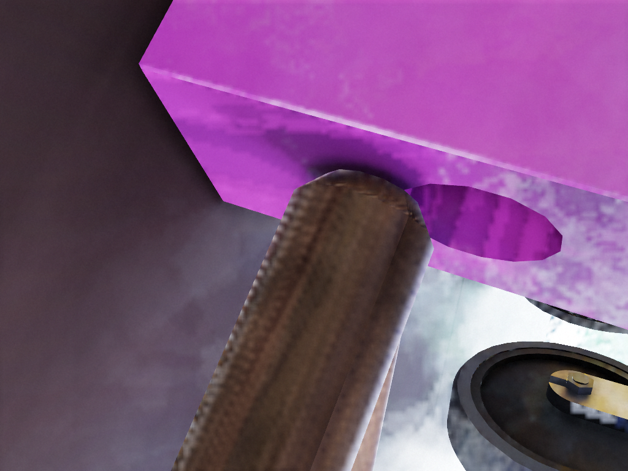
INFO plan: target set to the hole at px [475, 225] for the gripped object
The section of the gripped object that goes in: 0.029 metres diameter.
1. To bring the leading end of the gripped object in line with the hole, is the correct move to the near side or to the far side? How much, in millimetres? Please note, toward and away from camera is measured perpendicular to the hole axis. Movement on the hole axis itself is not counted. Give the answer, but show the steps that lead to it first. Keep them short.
Leading end at (372,196), hole at (475,225)
Gap along the axis ≈ 2.8 mm
Pushed straight in, it lands at (376,184)
Its miss has a component of 9.5 px to the near side
Scale that way ≈ 2.02 px/mm
Offset = 9.5 / 2.02 = 4.7 mm
=> Far side, 4.7 mm

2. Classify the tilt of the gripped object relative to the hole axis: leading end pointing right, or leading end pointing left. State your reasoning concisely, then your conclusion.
Leading end at (372,196)
30 mm back along its center line: (313,340)
If it were straight, that would be at (318,342)
The difference has a component of 4.8 px left
At about 5.54 px/mm, that's 4.8 / 5.54 = 0.9 mm
Its tail end leans asin(0.9 / 30) = 2° that way, so its leading end points right
=> Right

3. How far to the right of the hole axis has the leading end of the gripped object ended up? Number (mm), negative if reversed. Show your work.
Leading end at (372,196), hole at (475,225)
Gap along the axis ≈ 2.8 mm
Pushed straight in, it lands at (376,184)
Its miss has a component of 107.1 px left
Scale that way ≈ 5.15 px/mm
Offset = 107.1 / 5.15 = 20.8 mm
=> -20.8

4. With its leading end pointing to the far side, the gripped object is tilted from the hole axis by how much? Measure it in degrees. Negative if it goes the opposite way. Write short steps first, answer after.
If it were straight, the gripped object would be seen about 68° from end-on
It's seen about 68° from end-on
Its tail end leans 68 - 68 = 0°
=> 0

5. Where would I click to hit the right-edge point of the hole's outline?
(559,252)

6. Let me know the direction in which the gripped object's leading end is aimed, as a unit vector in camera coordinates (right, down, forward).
[0.38, -0.88, 0.28]
